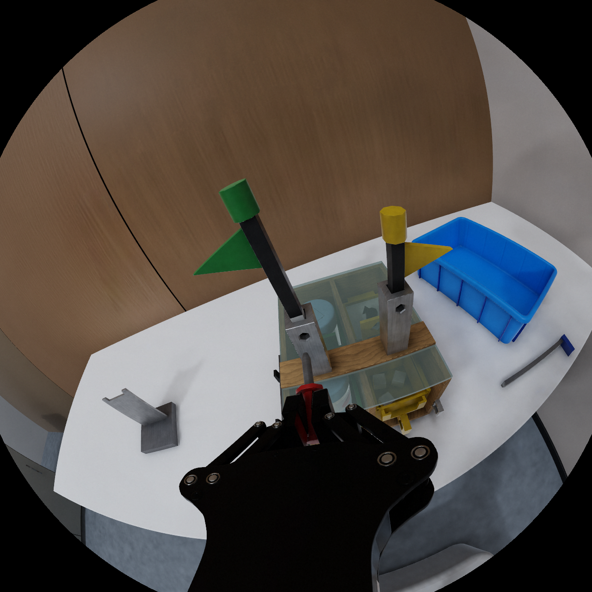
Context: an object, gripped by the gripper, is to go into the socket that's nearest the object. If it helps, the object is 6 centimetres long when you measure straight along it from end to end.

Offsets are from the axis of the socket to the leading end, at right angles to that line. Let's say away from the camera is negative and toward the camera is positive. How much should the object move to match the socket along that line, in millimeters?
+3.9 mm
